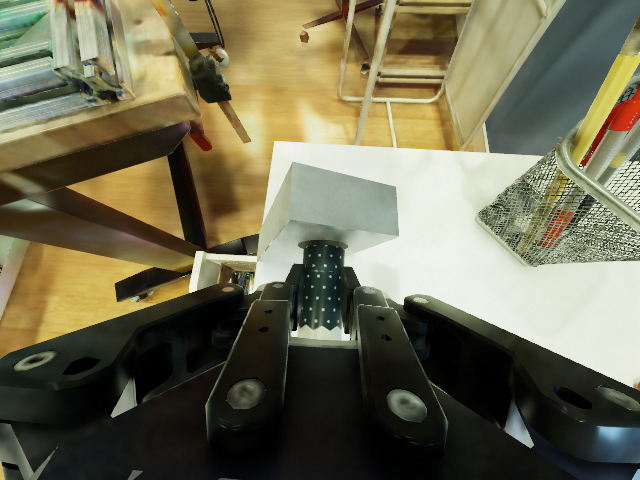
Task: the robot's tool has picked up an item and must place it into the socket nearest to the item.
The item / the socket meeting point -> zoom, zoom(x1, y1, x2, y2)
zoom(240, 220, 400, 380)
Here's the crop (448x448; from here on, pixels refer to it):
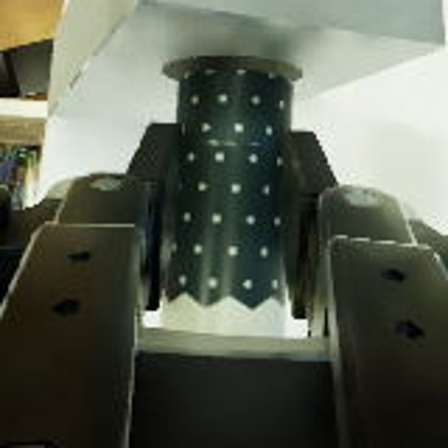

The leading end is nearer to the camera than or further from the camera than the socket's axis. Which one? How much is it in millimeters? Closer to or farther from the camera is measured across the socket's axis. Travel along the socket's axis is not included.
Hard to tell from this view: probably between 6.0 mm nearer and 5.0 mm further. I'd look again from closer, or from another side.

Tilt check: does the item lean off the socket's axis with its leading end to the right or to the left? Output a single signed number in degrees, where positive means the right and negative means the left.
+1

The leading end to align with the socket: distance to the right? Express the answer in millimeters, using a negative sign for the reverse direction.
-0.9

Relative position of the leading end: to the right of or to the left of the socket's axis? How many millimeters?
Right, 0.9 mm
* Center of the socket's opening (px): [232, 73]
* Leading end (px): [236, 81]
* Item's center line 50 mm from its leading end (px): [226, 319]
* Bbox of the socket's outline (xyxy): [161, 55, 303, 88]
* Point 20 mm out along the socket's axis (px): [229, 164]
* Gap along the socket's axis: 1.3 mm
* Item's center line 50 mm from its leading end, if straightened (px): [229, 320]
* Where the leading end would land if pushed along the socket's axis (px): [236, 75]
